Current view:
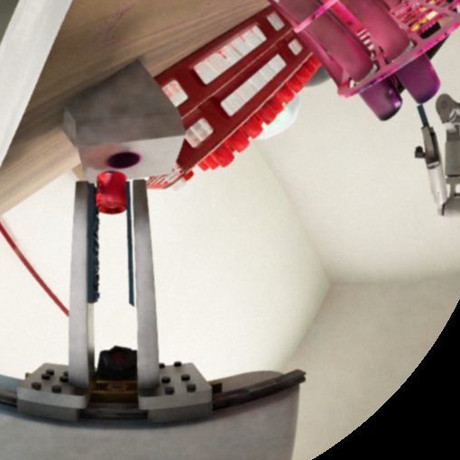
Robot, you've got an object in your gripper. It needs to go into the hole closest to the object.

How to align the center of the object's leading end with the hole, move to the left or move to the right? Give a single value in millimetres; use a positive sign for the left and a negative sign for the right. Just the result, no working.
-6.8
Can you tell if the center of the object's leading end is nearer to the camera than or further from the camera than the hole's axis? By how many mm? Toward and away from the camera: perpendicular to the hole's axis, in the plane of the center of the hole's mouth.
Further, 1.9 mm
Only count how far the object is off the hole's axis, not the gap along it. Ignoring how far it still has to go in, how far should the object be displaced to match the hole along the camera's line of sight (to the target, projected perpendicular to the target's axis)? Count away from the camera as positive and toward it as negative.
-1.9 mm
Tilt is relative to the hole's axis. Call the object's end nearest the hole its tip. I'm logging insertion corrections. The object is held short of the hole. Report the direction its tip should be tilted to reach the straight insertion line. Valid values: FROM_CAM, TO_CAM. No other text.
TO_CAM
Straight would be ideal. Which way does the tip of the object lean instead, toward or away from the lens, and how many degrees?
Away from the lens, 5°
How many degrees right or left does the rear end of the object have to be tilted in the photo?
6° right.
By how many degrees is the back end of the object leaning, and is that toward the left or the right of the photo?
6°, toward the left.
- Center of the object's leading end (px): [111, 178]
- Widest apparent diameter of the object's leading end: 30 px
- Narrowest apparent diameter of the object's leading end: 14 px
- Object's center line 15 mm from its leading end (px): [111, 206]
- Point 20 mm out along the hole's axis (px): [129, 199]
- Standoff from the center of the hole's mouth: 7.4 mm
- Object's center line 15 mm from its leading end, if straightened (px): [115, 207]
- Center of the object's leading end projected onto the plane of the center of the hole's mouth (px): [109, 164]
